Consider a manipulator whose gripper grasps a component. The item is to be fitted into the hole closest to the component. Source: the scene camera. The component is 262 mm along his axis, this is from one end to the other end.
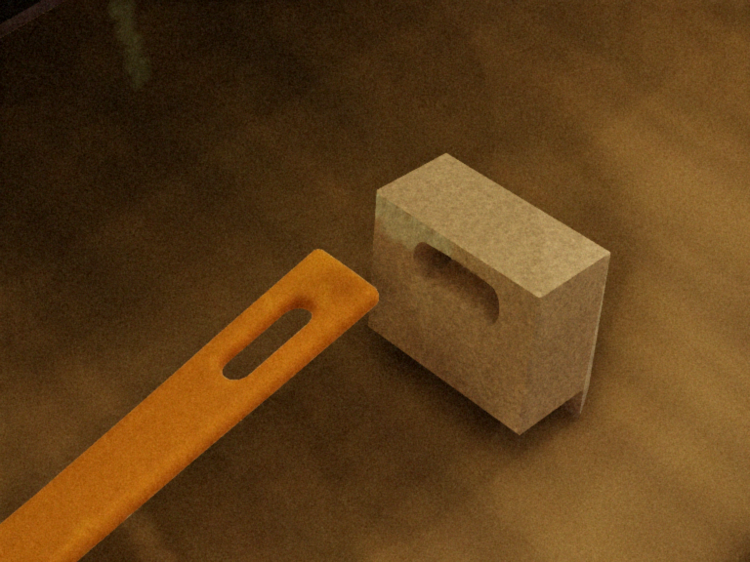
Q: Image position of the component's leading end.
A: (350, 271)
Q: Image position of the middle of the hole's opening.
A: (455, 282)
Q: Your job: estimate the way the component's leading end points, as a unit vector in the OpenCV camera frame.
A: [0.71, -0.61, 0.35]
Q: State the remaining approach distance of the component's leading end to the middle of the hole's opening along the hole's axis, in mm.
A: 16.8 mm
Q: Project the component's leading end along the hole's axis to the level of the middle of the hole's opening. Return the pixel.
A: (399, 243)
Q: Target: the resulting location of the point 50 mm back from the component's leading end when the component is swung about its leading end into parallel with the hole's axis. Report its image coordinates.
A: (187, 364)
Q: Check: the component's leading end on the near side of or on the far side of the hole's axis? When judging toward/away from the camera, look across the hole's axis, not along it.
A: far side
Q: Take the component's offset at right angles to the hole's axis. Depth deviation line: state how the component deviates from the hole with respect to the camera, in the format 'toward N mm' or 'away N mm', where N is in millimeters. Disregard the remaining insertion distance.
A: away 11.6 mm
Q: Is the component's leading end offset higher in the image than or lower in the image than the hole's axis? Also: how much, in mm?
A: higher, 15.2 mm
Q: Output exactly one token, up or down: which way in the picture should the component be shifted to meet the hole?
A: down
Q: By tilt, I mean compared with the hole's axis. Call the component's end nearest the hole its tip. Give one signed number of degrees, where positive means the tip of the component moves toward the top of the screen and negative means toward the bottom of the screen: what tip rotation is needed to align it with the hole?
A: -10
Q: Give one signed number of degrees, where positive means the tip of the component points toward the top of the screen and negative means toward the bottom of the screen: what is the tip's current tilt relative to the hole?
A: 10
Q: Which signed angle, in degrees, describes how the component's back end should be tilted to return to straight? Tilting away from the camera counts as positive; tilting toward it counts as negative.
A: -13°
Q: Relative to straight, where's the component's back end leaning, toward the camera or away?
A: It's leaning away from the camera.
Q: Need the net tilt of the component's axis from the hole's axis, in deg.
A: 17°
